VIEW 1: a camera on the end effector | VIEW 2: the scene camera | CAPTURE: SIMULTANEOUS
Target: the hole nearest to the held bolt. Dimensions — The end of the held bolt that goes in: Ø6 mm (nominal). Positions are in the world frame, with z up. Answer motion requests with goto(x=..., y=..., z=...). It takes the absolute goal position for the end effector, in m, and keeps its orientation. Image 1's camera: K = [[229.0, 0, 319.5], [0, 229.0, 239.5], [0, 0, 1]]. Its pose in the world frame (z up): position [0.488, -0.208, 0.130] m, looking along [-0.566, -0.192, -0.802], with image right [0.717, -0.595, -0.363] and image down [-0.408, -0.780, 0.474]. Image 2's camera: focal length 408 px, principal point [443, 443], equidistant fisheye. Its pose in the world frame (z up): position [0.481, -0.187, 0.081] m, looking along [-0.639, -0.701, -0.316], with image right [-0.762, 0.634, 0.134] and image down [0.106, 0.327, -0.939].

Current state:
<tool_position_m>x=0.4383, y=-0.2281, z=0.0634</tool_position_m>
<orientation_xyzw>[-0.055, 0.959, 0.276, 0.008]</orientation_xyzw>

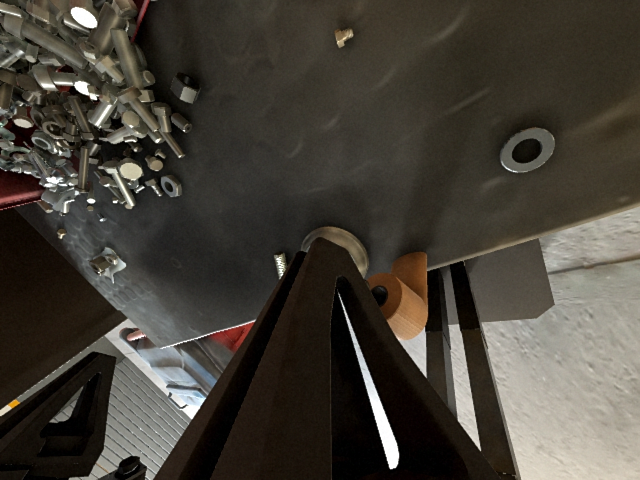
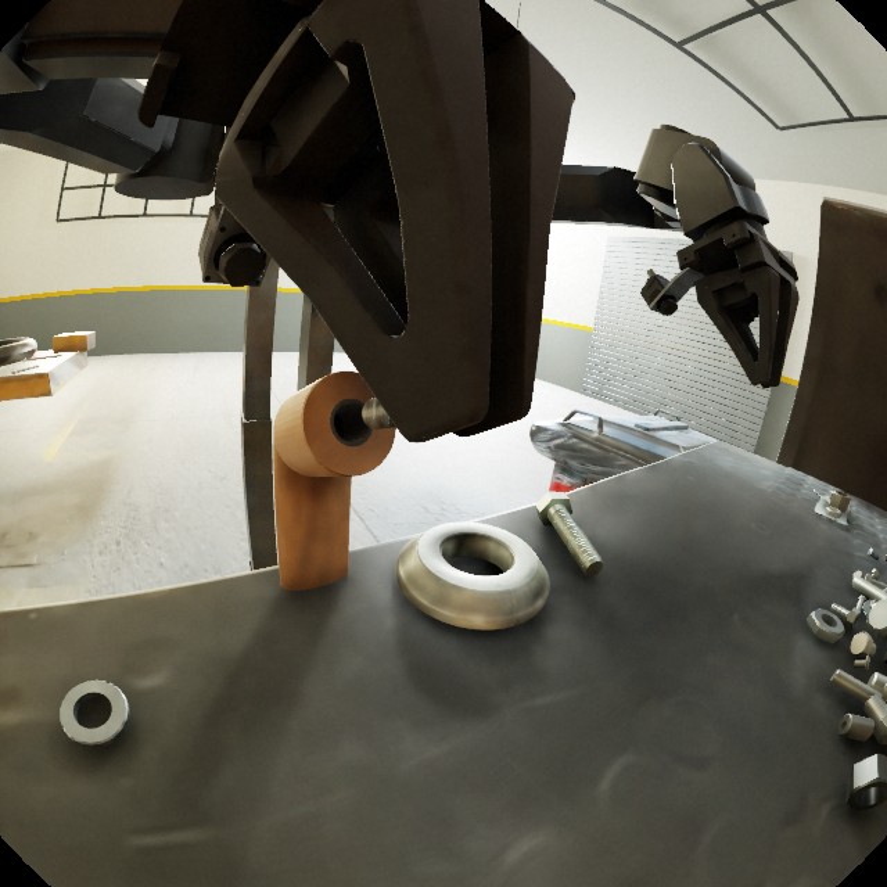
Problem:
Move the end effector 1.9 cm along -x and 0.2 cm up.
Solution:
goto(x=0.4193, y=-0.2281, z=0.0654)
